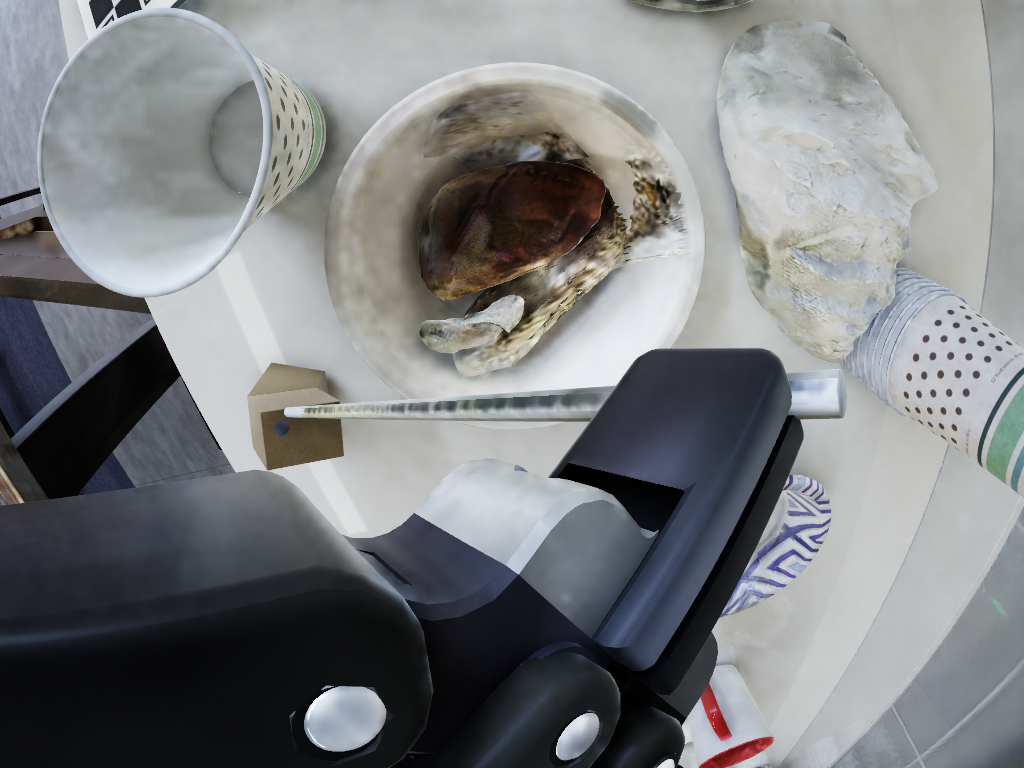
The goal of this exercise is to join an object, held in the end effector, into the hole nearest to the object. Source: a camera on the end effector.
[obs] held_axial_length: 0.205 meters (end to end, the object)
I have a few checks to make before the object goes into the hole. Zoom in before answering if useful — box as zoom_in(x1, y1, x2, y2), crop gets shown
zoom_in(230, 370, 330, 470)
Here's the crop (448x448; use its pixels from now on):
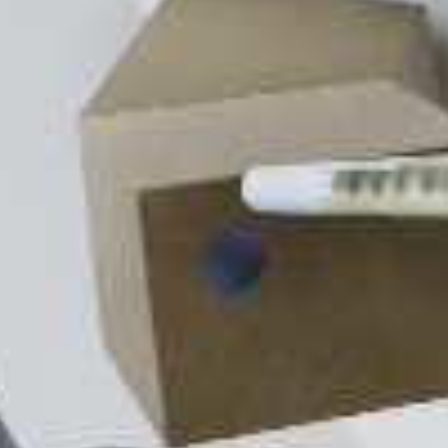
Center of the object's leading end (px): (262, 189)
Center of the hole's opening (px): (233, 261)
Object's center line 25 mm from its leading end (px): (338, 188)
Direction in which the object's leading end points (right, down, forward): [-0.66, 0.05, 0.75]
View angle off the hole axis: 19 deg
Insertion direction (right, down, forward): [-0.62, -0.15, 0.77]
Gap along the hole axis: 3.0 mm
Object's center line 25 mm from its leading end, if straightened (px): (328, 248)
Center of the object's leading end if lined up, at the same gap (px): (239, 269)
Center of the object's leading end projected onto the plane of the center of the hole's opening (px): (255, 183)

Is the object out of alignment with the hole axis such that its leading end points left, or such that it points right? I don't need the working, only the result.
Left

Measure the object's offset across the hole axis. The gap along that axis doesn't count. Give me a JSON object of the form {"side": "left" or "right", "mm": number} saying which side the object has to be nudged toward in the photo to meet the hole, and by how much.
{"side": "left", "mm": 3.2}

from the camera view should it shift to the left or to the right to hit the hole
to the left

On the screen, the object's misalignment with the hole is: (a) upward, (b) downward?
(a) upward

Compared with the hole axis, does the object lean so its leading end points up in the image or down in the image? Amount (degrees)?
12 deg down

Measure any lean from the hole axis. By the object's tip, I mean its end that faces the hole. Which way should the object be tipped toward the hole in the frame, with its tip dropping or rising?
rising
